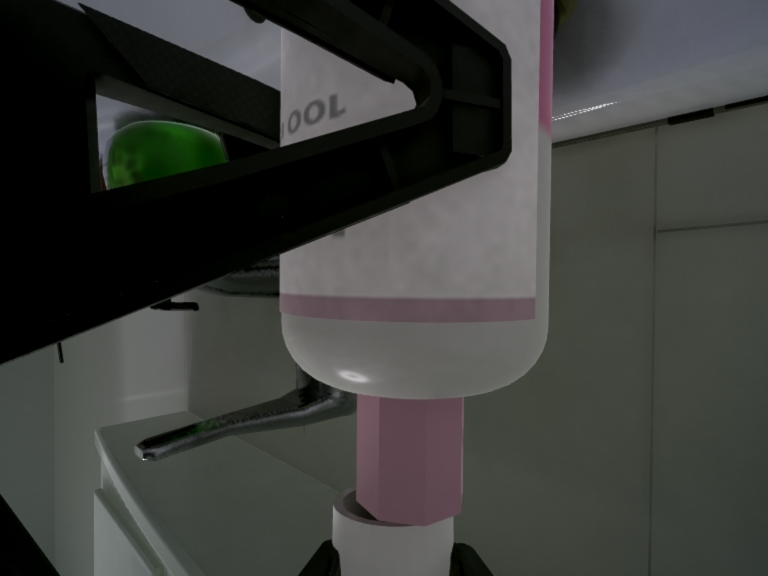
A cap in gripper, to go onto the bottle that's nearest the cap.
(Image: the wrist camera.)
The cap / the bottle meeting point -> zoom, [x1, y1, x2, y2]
[300, 366, 510, 576]
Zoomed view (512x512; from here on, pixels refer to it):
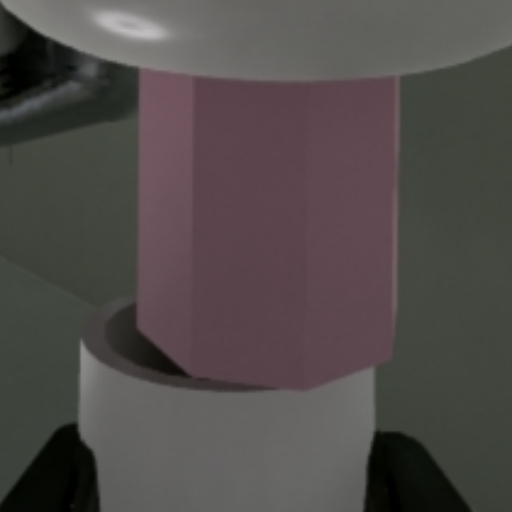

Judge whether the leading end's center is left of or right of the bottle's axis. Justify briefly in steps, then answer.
Leading end at (227,329), bottle at (270,319)
Gap along the axis ≈ 6.7 mm
Pushed straight on, it lands at (227,248)
Its miss has a component of 43.2 px left
Scale that way ≈ 13.23 px/mm
Offset = 43.2 / 13.23 = 3.3 mm
Answer: left

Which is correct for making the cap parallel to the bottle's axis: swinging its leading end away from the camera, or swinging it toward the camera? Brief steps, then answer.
Leading end at (227,329)
10 mm back along its center line: (225,460)
If it were straight, that would be at (226,451)
The difference has a component of 9.4 px toward the camera
At about 7.6 px/mm, that's 9.4 / 7.6 = 1.2 mm
Its tail end leans asin(1.2 / 10) = 7° that way, so its leading end points away from the camera
Answer: toward

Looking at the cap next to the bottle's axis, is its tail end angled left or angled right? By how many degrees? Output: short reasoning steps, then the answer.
Leading end at (227,329)
10 mm back along its center line: (225,460)
If it were straight, that would be at (226,451)
The difference has a component of 0.1 px right
At about 12.38 px/mm, that's 0.1 / 12.38 = 0.0 mm
Its tail end leans asin(0.0 / 10) = 0° that way
Answer: 0°

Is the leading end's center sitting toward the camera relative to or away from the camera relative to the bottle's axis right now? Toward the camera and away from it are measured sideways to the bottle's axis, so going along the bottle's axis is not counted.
away

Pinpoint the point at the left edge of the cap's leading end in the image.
(82,325)

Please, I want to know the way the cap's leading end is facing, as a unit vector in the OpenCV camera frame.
[0.01, -0.99, 0.11]
